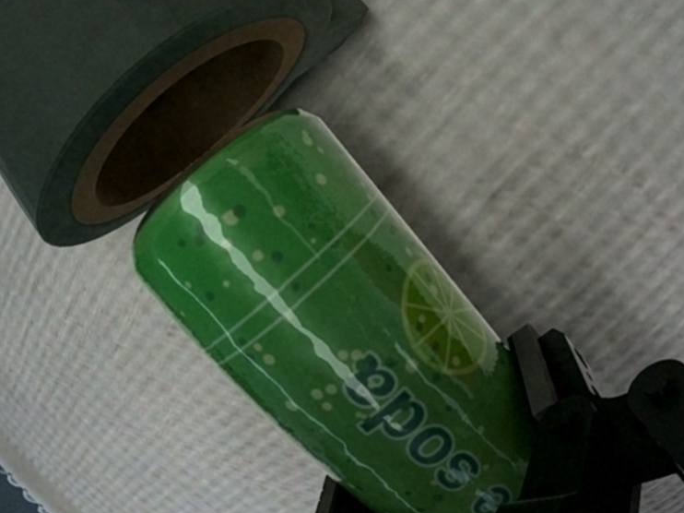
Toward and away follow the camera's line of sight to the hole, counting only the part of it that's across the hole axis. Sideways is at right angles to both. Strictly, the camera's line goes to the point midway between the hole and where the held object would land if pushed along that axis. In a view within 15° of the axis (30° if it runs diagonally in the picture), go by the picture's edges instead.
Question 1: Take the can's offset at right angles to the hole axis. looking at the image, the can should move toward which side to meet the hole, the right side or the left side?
the right side
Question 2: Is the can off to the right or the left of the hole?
It's off to the left.
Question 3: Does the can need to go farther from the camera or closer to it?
Farther from the camera, by 7.2 mm.
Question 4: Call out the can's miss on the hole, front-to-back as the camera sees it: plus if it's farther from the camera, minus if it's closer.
-7.2 mm
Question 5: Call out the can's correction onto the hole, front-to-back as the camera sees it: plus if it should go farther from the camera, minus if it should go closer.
+7.2 mm
